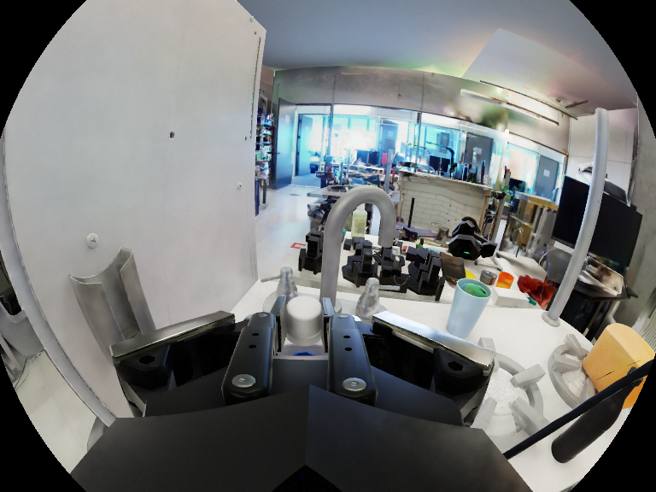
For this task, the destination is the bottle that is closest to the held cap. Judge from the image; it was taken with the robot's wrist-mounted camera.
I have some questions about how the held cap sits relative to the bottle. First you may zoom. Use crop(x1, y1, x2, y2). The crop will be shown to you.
crop(250, 280, 360, 390)
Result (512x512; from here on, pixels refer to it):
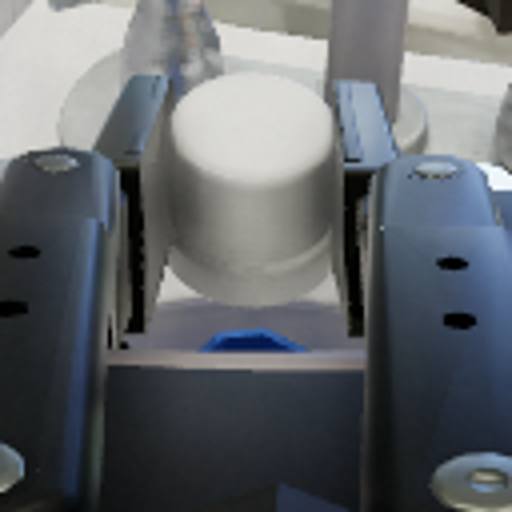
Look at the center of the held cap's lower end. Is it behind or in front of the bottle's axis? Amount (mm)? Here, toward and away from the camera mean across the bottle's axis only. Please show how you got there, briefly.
Lower end at [251, 239], bottle at [251, 371]
Gap along the axis ≈ 28.5 mm
Pushed straight on, it lands at [249, 368]
Its miss has a component of 3.1 px away from the viewer
Scale that way ≈ 4.67 px/mm
Offset = 3.1 / 4.67 = 0.7 mm
So: behind, 0.7 mm
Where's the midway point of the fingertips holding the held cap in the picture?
[254, 153]
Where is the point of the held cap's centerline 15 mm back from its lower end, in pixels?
[252, 165]
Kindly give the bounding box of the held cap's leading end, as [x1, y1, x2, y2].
[160, 176, 340, 309]
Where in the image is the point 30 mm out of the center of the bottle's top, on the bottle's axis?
[253, 235]
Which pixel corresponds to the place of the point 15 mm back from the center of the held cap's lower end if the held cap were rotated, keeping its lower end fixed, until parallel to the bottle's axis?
[252, 158]
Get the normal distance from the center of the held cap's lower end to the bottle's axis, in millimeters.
0.7 mm
